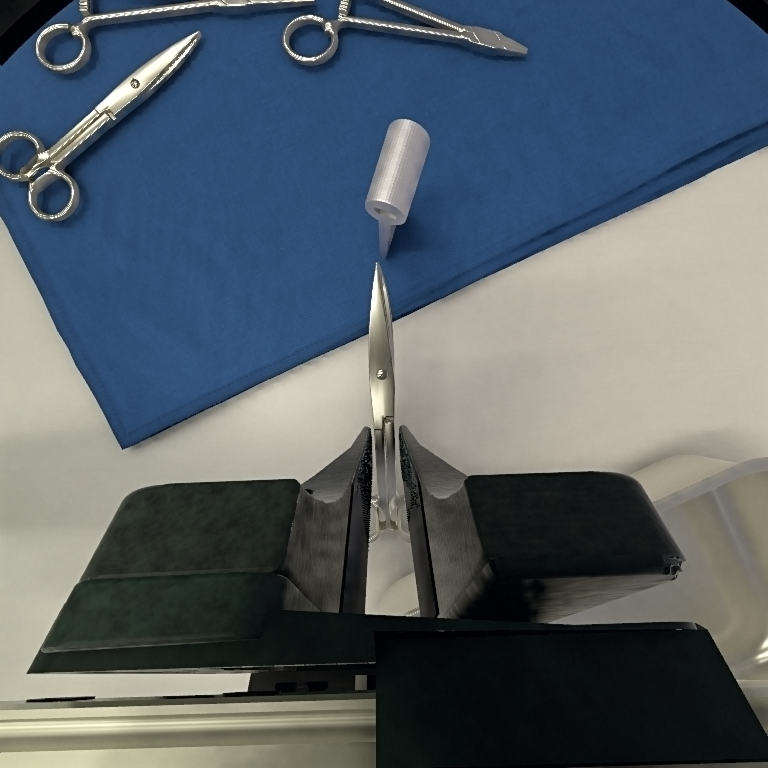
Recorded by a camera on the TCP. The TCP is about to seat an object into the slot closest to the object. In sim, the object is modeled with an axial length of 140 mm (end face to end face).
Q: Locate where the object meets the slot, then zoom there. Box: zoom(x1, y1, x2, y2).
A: zoom(260, 130, 450, 320)
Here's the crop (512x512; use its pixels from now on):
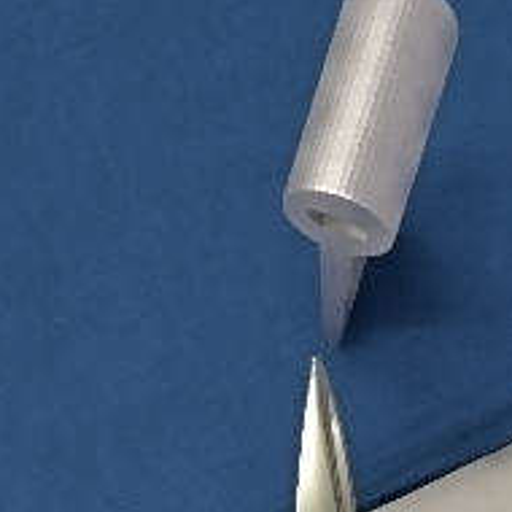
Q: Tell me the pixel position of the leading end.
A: (316, 356)
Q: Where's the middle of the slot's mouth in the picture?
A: (337, 224)
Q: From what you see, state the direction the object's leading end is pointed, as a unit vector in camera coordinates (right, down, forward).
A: [-0.04, -0.96, -0.27]
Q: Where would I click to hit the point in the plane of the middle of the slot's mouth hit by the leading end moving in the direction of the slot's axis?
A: (356, 231)
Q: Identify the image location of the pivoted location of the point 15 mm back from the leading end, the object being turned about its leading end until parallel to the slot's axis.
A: (286, 450)
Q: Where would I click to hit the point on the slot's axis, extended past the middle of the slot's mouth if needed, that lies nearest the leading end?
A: (298, 349)
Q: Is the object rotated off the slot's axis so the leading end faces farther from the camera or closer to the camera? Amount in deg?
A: 10.5 degrees closer
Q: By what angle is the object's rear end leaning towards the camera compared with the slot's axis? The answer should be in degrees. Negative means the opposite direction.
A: -10.5
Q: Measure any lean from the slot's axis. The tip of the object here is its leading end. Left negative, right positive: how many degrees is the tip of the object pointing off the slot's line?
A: -21.4°
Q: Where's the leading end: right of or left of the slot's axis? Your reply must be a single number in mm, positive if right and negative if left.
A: 3
